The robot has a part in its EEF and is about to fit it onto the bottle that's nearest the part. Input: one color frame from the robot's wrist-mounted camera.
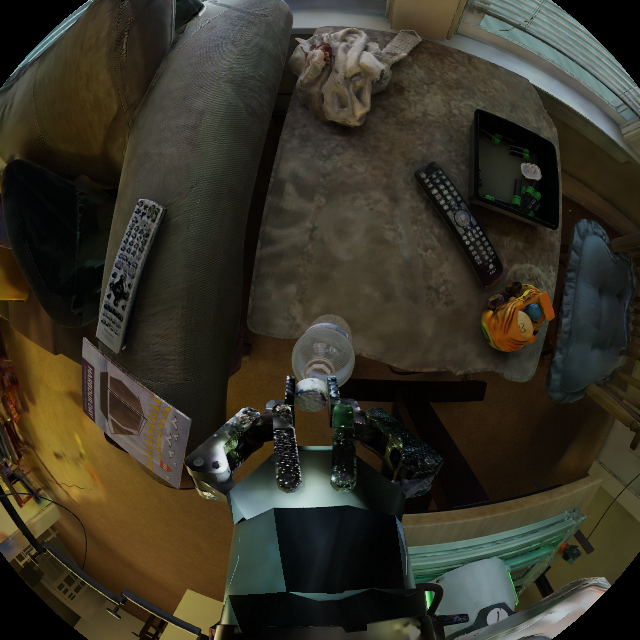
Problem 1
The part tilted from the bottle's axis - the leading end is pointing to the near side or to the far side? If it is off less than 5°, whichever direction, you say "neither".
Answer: near side

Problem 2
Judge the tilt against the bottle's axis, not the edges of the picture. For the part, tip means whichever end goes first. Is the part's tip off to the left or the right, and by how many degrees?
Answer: The left, 12°

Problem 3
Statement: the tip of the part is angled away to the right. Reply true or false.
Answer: false
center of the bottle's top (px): (318, 378)
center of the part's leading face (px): (311, 391)
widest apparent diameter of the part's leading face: 35 px
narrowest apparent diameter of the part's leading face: 25 px
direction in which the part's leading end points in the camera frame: [-0.04, -0.47, 0.88]
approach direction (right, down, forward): [0.09, -0.15, 0.99]
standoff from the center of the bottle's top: 23.5 mm
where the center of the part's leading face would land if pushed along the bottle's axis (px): (314, 380)
